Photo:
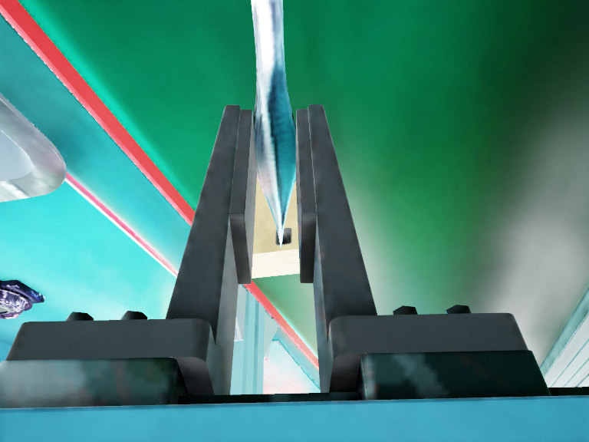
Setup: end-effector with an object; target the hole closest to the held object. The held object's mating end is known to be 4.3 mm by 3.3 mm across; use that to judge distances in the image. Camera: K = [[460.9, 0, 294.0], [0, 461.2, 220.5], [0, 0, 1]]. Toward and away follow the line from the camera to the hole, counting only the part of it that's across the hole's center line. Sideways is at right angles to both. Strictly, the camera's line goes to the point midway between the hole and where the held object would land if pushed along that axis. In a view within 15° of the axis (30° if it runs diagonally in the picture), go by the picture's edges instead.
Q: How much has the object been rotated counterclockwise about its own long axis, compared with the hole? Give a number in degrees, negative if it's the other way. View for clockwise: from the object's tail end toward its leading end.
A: 11.2
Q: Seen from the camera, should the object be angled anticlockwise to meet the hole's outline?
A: No
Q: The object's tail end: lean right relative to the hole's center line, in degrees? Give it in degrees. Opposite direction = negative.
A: 11.8
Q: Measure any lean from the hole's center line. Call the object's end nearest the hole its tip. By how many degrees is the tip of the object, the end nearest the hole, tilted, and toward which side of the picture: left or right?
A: 11.8° to the left
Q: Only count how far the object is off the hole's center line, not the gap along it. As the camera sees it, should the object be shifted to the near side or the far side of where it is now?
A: the far side
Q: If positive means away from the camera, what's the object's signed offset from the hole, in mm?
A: -7.9 mm
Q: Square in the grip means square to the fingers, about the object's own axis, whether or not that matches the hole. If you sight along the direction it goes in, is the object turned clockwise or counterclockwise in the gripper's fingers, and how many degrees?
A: Counterclockwise, 10.0 degrees
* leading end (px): (280, 244)
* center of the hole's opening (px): (283, 236)
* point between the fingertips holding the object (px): (275, 143)
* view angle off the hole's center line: 33.6°
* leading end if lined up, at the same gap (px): (278, 226)
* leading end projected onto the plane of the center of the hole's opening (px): (285, 254)
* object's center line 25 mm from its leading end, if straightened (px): (262, 209)
